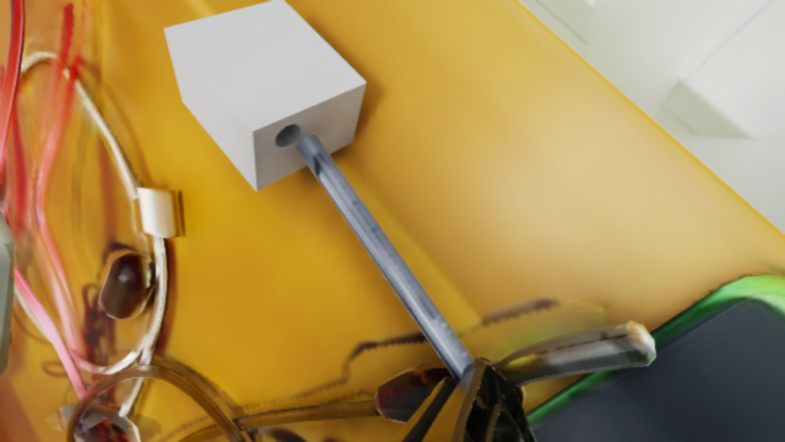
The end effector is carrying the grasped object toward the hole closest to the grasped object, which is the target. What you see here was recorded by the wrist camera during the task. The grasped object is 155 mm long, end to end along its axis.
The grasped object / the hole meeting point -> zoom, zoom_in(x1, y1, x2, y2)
zoom_in(240, 60, 380, 200)
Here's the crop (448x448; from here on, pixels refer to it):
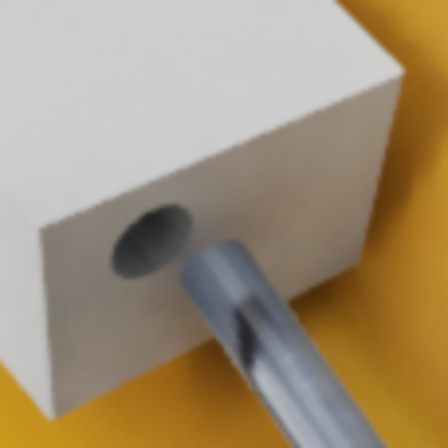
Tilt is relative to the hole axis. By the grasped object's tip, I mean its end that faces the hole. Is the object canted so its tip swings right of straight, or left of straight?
Right
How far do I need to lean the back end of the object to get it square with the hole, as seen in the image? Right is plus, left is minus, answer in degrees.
6°
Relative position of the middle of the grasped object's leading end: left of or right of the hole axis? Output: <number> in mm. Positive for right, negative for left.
2.7
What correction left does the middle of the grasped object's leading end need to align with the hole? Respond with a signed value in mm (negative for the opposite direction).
2.7
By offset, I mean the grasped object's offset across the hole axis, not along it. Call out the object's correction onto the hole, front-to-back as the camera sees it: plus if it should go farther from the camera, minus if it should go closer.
-5.9 mm
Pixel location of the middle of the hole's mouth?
[152, 242]
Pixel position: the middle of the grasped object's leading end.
[213, 265]
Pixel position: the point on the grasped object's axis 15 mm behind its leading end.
[300, 389]
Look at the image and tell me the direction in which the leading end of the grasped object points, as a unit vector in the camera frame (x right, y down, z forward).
[-0.57, -0.79, 0.21]
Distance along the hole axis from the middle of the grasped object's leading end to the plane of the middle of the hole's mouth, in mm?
2.3 mm
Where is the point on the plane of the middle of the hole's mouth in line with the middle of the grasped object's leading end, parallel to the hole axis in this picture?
[198, 249]
